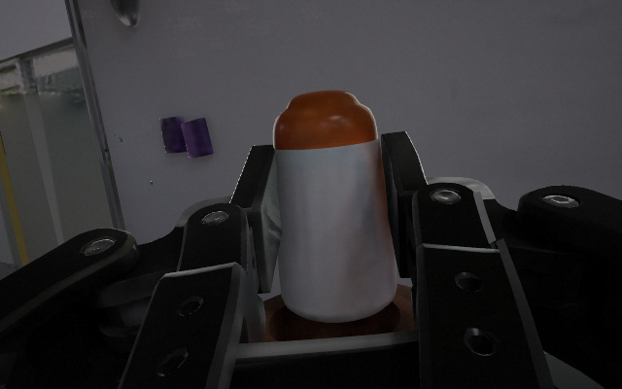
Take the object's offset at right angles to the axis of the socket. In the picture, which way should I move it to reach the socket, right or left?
left
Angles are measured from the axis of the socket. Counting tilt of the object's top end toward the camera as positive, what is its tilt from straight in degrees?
3°
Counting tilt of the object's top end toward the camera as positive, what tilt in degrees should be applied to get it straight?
-3°
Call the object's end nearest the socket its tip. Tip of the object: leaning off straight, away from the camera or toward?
Away
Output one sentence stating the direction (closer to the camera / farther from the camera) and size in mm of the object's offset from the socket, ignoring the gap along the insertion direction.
The object is 5 mm farther from the camera.
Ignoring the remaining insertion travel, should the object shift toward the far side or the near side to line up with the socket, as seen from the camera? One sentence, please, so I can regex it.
It should shift toward the near side.
